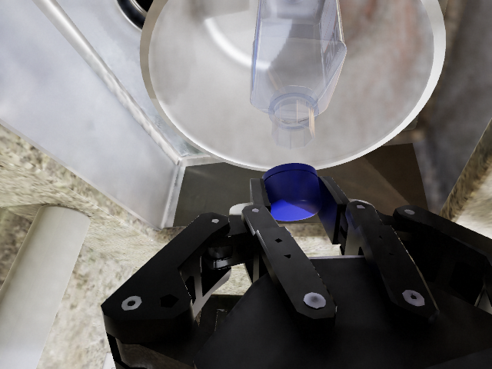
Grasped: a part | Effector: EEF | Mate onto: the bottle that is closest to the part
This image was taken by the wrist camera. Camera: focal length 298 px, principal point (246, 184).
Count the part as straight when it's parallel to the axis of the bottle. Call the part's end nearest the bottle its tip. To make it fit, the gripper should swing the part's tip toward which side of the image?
Right

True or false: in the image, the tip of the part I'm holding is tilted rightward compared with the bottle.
False

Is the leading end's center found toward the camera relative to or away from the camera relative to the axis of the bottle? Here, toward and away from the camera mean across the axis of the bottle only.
Away

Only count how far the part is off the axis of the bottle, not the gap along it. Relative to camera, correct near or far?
Near

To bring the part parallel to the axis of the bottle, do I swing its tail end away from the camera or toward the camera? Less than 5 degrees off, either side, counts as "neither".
neither

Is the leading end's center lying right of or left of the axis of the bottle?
Left

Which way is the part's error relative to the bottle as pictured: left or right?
Left
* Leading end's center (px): (289, 177)
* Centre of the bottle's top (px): (293, 137)
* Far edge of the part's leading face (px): (289, 189)
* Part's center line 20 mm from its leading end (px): (293, 209)
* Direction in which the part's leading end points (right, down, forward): [-0.05, -0.89, 0.46]
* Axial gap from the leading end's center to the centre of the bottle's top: 26.0 mm
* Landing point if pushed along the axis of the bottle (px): (289, 141)
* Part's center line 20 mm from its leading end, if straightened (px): (288, 208)
